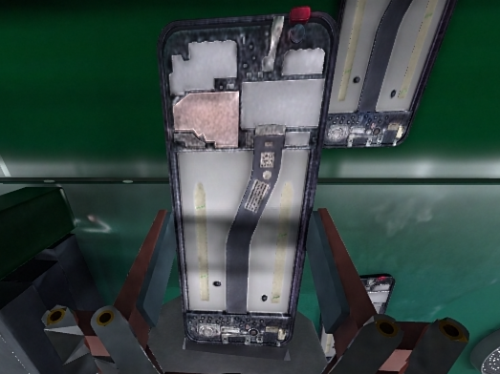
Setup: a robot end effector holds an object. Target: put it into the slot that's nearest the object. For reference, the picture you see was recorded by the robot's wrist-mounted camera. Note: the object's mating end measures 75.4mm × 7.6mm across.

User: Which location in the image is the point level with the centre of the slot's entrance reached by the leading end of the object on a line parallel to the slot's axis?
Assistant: (235, 348)
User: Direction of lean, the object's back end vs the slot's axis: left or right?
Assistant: Left
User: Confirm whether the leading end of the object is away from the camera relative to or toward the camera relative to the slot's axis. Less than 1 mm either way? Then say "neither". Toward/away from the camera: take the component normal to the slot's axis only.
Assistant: neither
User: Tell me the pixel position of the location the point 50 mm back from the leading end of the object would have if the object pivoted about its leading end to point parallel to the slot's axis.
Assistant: (247, 287)
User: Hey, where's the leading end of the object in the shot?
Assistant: (237, 341)
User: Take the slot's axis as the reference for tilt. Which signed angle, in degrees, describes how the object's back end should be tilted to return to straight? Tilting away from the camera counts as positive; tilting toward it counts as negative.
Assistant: -8°
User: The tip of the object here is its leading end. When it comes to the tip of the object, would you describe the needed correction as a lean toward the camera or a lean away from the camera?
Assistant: Away
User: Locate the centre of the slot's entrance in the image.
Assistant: (236, 349)
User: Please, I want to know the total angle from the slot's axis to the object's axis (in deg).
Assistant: 10 deg
